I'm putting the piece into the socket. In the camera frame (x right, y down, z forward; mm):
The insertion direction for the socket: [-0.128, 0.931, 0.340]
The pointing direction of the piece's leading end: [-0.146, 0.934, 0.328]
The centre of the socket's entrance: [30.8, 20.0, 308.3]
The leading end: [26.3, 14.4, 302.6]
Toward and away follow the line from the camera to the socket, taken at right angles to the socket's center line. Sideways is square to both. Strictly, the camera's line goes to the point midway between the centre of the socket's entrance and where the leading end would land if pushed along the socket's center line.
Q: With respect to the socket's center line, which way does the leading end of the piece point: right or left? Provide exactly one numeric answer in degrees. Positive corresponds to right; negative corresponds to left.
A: -1

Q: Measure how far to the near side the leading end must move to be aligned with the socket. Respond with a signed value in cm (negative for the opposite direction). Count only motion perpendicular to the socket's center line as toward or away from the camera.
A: -0.42

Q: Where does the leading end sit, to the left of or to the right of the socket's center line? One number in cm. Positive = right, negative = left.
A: -0.48

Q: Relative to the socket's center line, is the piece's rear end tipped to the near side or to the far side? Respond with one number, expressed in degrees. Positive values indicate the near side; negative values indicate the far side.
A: -1
